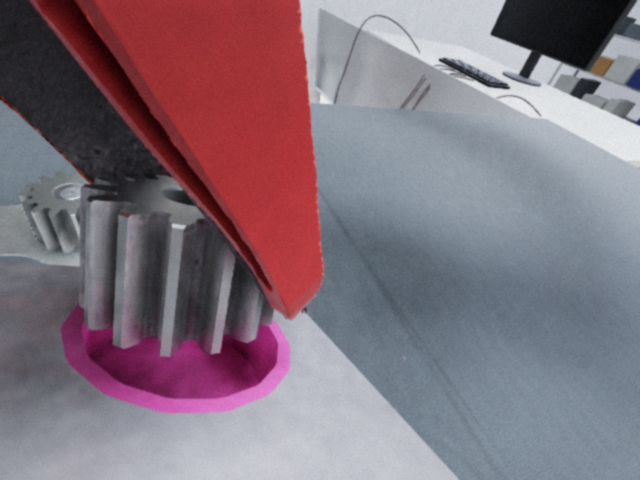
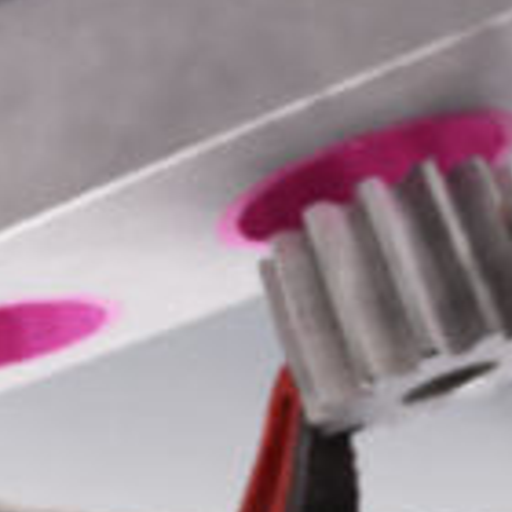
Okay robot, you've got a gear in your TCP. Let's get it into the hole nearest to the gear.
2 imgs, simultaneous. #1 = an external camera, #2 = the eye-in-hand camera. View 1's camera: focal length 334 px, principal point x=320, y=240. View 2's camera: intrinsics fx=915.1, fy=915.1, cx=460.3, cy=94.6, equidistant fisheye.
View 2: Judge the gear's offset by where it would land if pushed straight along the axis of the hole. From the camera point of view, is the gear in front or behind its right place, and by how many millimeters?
In front, 3.0 mm

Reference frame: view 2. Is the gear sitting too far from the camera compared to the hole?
No

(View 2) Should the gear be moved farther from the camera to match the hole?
Yes

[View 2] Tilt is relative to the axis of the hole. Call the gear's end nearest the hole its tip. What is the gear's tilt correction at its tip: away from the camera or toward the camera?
The tip needs 8° toward the camera.

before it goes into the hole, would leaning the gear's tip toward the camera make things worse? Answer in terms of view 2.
no

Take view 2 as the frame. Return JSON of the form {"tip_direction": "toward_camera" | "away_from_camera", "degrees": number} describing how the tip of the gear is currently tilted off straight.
{"tip_direction": "away_from_camera", "degrees": 8}
